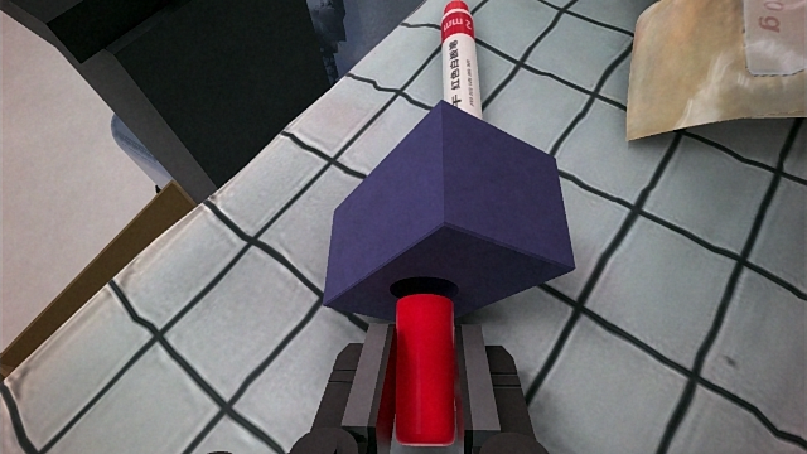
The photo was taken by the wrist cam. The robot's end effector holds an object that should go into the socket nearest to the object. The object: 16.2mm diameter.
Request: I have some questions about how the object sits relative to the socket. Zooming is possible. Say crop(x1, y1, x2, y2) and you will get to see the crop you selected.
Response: crop(310, 204, 560, 454)
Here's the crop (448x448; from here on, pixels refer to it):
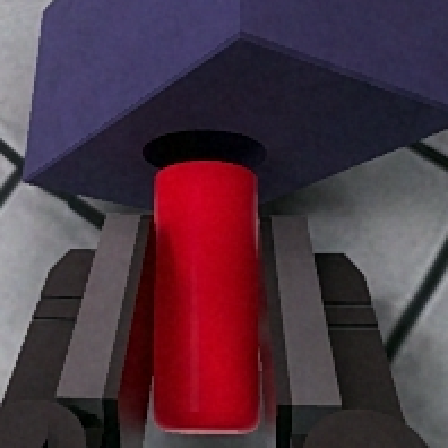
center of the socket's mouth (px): [204, 154]
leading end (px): [205, 178]
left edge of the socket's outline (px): [142, 154]
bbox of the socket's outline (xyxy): [142, 129, 267, 176]
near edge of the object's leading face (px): [205, 160]
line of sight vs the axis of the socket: 69°
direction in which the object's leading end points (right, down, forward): [0.02, -0.87, 0.49]
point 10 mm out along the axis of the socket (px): [204, 218]
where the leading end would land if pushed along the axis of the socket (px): [205, 170]
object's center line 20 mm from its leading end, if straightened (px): [205, 307]

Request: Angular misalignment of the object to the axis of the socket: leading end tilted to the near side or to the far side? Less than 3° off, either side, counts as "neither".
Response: neither

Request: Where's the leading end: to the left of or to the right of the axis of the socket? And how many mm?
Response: 0 mm

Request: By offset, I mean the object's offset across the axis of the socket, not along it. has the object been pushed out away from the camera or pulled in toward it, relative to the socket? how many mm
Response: pushed out away from the camera, 7 mm

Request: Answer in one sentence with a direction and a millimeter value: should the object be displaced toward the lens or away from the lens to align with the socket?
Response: It should be displaced 7 mm toward the lens.
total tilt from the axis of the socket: 0°
